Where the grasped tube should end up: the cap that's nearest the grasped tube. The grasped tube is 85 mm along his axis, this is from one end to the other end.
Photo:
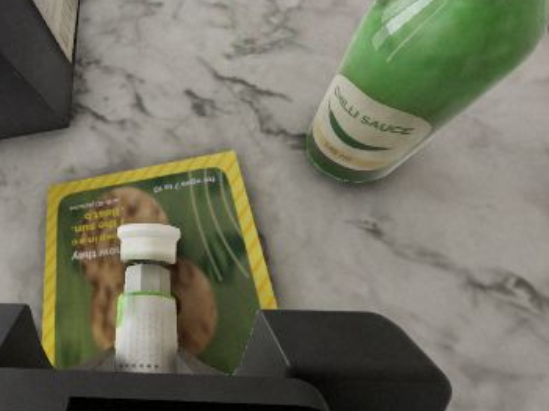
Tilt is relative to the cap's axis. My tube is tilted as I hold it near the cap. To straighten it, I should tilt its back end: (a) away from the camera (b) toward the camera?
a
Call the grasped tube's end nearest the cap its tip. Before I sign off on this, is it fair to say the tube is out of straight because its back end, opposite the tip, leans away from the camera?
No
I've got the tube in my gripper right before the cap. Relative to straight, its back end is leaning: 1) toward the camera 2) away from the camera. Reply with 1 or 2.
1
